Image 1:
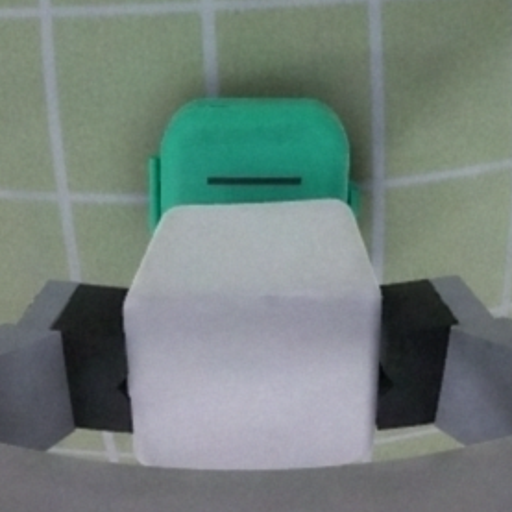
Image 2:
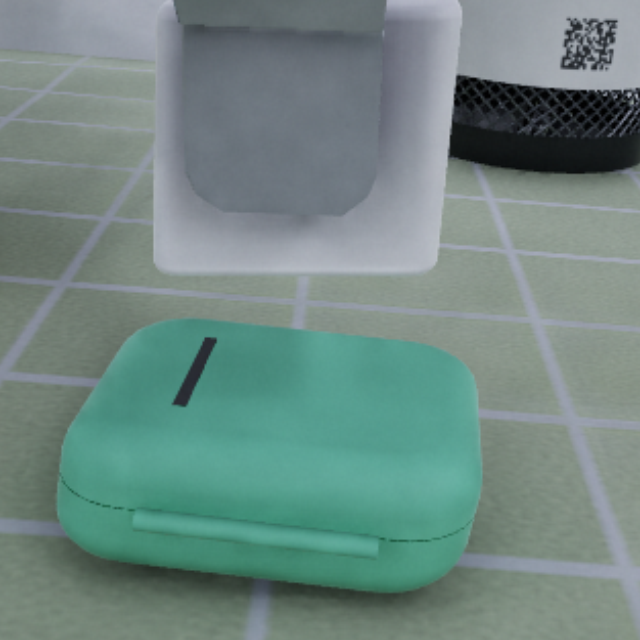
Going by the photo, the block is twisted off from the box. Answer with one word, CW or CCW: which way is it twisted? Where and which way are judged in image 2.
CCW

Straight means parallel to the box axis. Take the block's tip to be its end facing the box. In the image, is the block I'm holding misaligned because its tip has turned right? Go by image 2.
Yes
